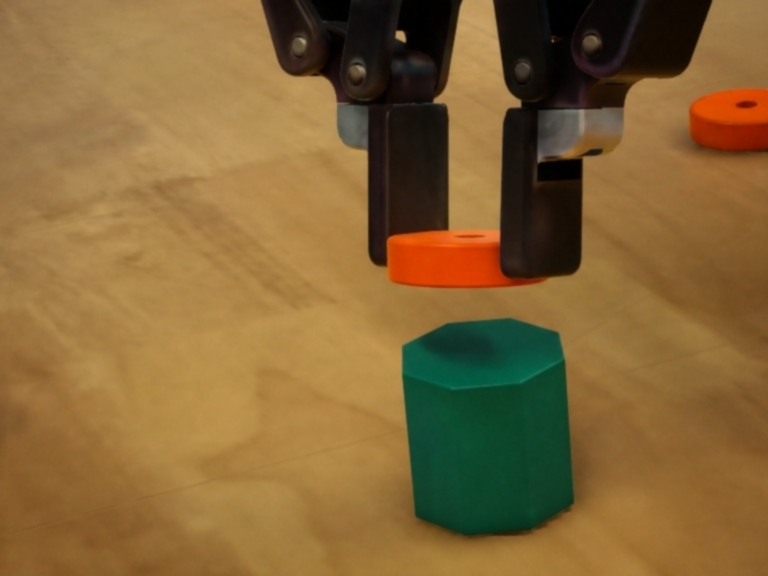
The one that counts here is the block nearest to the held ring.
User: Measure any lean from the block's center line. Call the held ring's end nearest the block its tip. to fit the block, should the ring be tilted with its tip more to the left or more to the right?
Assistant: right

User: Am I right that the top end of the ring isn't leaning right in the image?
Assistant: No

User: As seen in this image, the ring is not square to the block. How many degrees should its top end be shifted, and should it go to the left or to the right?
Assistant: 4 degrees, to the left

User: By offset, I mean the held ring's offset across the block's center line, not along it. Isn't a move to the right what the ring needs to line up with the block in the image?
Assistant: Yes

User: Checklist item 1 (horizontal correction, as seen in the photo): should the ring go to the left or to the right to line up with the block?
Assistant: Right

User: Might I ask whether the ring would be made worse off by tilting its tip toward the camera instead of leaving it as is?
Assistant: Yes
